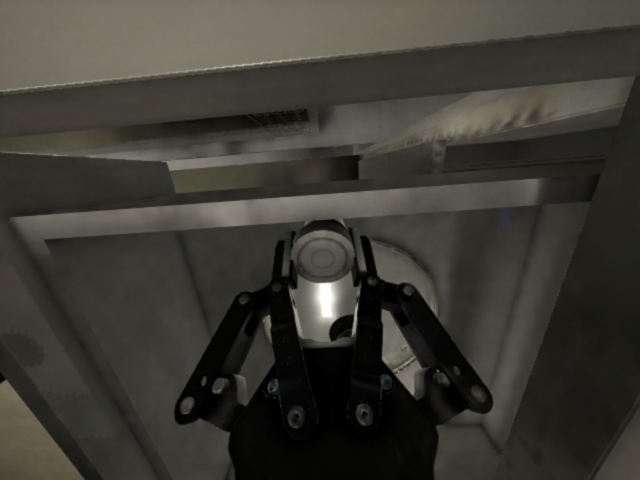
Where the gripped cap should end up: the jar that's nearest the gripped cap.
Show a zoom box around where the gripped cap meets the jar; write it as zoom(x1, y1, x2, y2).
zoom(270, 170, 390, 290)
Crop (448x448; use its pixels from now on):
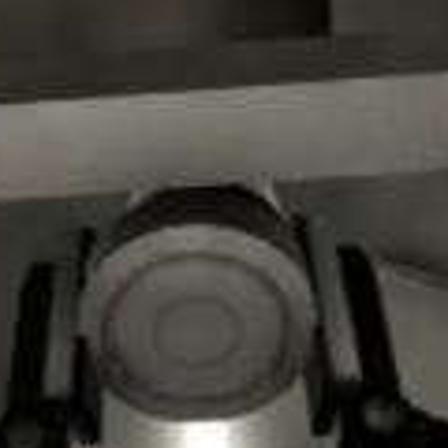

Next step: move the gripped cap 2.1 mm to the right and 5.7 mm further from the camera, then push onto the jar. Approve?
No. Swing the gripped cap's tail end 12° nearer to the camera, pivoting on its leading end. Then make that move, and push it straight on.

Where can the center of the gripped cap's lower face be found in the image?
(196, 291)

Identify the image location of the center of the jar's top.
(206, 269)

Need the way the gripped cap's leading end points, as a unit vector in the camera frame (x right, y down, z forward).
[0.00, -0.51, 0.86]

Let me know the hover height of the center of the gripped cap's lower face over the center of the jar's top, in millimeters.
27.8 mm

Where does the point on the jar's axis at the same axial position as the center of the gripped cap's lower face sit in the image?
(208, 320)

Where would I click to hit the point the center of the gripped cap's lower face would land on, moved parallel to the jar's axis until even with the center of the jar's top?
(195, 245)

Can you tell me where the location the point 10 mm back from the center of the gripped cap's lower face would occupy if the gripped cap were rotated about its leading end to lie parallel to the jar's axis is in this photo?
(196, 312)

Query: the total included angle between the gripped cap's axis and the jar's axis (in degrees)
12°
